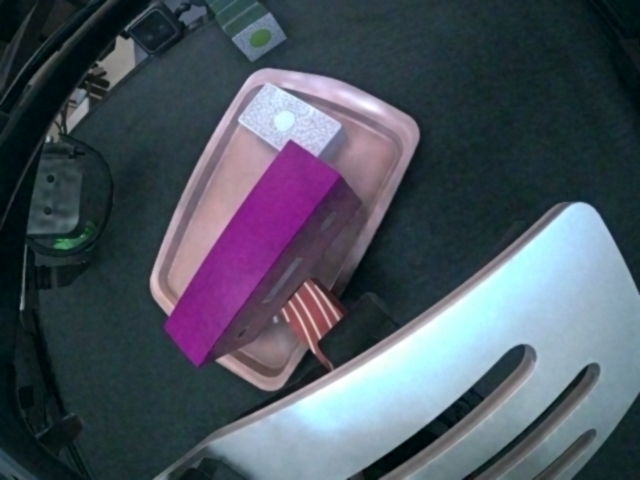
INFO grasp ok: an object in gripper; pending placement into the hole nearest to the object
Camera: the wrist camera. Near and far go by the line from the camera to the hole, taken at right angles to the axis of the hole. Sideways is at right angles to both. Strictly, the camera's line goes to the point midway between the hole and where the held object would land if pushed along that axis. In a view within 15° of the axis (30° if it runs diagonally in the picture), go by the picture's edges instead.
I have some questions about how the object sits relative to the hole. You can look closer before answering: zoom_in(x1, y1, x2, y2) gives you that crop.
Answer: zoom_in(230, 240, 360, 370)
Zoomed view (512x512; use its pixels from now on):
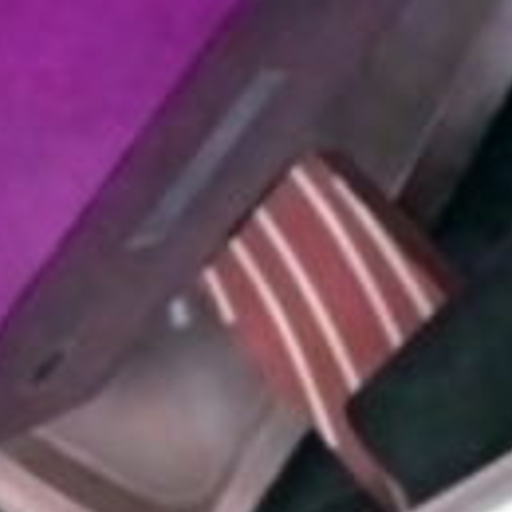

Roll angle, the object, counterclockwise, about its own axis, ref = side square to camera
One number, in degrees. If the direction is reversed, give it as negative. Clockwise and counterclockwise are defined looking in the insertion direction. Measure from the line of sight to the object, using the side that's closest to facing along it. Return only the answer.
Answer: 26

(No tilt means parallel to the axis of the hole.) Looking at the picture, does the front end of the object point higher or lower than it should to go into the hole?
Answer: higher

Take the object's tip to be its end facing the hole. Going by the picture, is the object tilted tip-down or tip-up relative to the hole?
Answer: tip-up

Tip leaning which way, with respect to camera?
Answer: Away from the camera.

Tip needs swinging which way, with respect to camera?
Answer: Toward the camera.

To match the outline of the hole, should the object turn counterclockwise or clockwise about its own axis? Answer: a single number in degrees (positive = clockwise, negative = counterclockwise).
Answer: 5

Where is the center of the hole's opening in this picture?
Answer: (206, 160)

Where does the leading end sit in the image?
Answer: (266, 214)

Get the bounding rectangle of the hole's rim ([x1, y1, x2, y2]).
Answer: [135, 84, 277, 237]

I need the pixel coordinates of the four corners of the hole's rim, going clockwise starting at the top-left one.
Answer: (252, 84), (277, 84), (165, 229), (135, 237)

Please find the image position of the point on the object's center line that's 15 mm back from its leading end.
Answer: (335, 294)

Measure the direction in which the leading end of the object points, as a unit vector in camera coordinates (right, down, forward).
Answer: [-0.64, -0.66, 0.38]

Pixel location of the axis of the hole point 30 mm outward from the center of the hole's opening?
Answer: (365, 302)

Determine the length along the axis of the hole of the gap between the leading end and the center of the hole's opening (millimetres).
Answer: 11

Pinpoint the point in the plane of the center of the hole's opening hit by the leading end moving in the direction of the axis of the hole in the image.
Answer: (207, 161)
